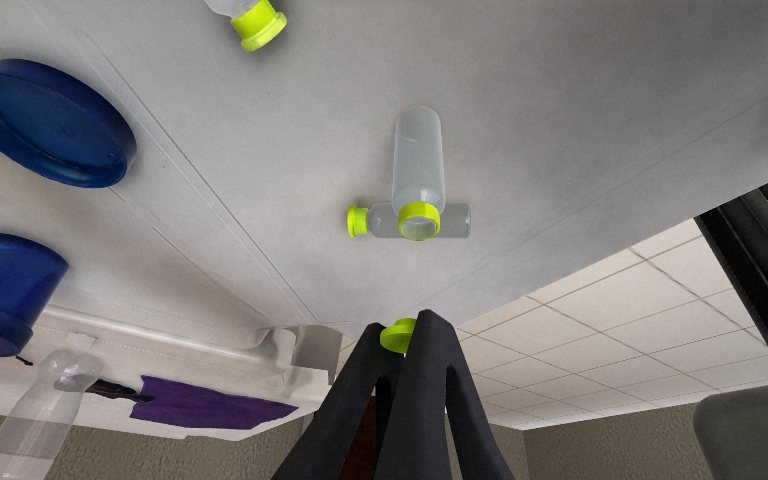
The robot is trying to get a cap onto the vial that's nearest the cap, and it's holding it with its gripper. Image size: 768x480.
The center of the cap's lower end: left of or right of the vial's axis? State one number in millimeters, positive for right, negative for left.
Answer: -2
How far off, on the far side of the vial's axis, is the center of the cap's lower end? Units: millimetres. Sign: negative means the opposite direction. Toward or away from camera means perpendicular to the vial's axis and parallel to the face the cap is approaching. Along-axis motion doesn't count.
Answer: 10
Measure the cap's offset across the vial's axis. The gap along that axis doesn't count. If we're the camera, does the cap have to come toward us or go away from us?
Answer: toward us
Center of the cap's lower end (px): [410, 324]
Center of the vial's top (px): [418, 228]
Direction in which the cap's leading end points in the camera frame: [0.08, -0.81, 0.59]
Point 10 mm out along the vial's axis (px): [418, 253]
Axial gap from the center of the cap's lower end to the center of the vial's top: 30 mm
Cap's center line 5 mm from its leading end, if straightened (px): [409, 339]
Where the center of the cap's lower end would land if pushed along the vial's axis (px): [411, 246]
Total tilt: 1.4°
